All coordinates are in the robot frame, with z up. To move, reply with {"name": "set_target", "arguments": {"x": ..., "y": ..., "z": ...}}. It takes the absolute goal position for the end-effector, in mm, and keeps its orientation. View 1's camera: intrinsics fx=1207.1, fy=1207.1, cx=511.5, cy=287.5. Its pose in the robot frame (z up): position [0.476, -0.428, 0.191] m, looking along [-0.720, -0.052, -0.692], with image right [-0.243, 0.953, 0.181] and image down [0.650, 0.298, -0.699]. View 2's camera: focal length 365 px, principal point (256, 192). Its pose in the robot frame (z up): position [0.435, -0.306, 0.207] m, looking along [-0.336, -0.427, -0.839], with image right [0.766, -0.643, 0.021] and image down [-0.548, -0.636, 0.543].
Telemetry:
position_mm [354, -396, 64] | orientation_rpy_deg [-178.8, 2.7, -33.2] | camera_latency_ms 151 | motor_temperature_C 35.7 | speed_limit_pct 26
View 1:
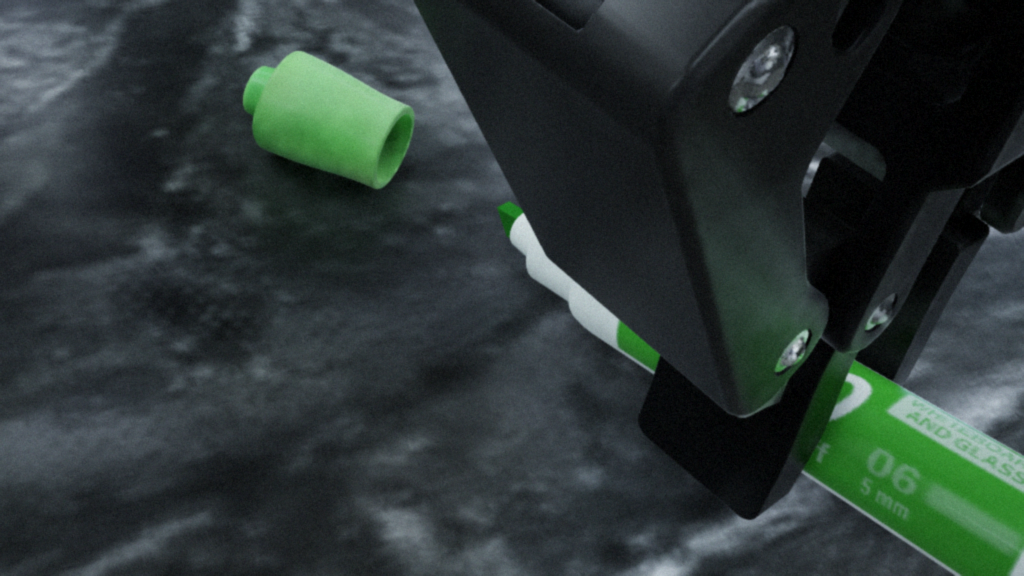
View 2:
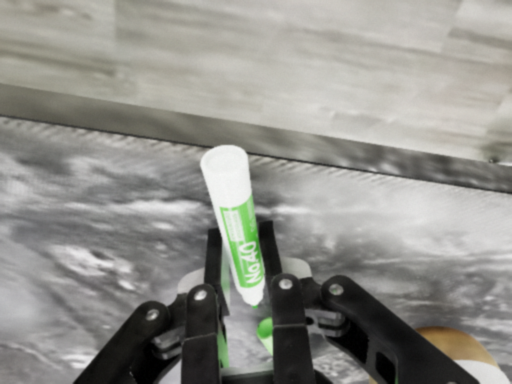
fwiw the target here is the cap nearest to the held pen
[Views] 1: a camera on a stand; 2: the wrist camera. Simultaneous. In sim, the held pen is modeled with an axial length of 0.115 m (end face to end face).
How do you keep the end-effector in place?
{"name": "set_target", "arguments": {"x": 354, "y": -396, "z": 64}}
